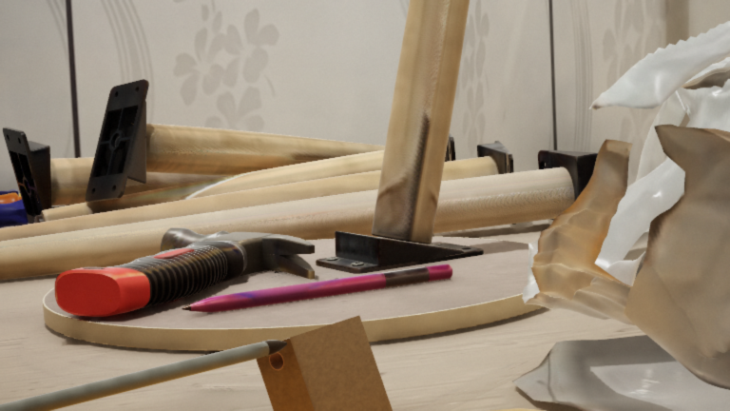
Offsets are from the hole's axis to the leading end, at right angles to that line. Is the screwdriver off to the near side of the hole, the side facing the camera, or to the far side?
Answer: near
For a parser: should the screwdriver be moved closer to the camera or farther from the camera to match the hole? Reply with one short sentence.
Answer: It should be moved farther from the camera.
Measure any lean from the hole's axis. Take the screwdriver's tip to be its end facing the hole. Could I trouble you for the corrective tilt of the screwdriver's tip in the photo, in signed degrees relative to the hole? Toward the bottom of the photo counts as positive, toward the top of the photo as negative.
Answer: -3°
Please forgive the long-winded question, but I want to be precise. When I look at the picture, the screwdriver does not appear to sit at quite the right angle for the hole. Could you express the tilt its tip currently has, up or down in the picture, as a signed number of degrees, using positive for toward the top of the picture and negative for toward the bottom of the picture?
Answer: -3°
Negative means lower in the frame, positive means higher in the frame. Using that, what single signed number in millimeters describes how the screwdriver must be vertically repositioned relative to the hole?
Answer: -4.5 mm
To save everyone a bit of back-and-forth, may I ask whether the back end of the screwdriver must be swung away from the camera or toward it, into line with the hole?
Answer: Toward
